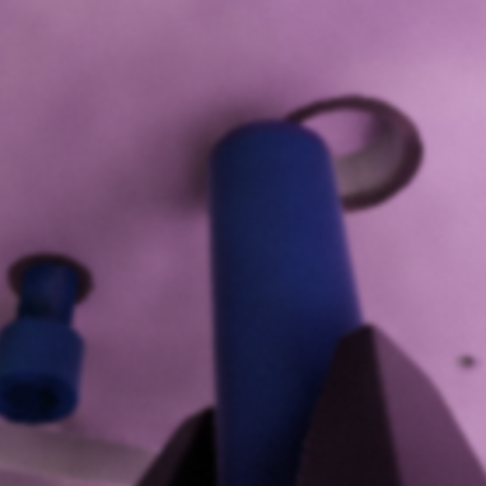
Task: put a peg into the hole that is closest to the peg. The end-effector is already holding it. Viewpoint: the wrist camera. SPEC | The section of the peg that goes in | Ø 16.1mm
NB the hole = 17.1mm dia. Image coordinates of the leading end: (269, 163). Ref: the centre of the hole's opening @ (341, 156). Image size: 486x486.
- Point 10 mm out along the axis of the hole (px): (353, 216)
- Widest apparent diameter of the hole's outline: 127 px
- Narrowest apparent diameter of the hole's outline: 90 px
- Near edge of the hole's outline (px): (336, 110)
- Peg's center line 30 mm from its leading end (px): (294, 391)
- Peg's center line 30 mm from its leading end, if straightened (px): (291, 391)
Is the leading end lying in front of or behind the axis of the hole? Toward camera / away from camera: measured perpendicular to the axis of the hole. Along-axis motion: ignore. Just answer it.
In front
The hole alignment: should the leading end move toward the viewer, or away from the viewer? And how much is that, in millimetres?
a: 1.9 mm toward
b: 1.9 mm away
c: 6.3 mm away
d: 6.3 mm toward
c
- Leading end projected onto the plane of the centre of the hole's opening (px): (265, 132)
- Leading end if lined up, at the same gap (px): (347, 188)
